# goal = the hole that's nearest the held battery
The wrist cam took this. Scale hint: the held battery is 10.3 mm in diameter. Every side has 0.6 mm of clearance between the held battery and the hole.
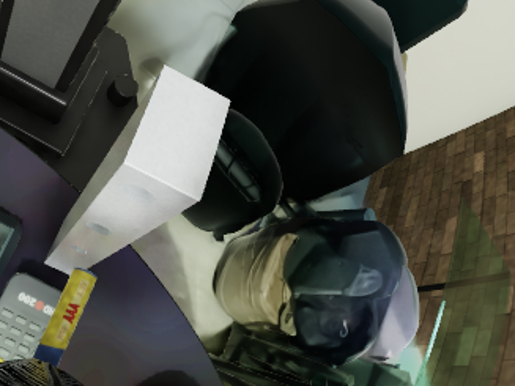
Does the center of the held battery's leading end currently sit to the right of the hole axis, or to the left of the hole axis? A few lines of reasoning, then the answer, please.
Leading end at (86, 271), hole at (99, 229)
Gap along the axis ≈ 19.1 mm
Pushed straight in, it lands at (104, 230)
Its miss has a component of 5.1 px to the right
Scale that way ≈ 2.38 px/mm
Offset = 5.1 / 2.38 = 2.1 mm
So: right
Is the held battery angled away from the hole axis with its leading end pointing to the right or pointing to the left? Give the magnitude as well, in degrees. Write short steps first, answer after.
Leading end at (86, 271)
30 mm back along its center line: (55, 339)
If it were straight, that would be at (55, 339)
The difference has a component of 0.1 px to the right
At about 2.55 px/mm, that's 0.1 / 2.55 = 0.0 mm
Its tail end leans asin(0.0 / 30) = 0° that way
So: 0°
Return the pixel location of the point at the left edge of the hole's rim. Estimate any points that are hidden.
(86, 223)
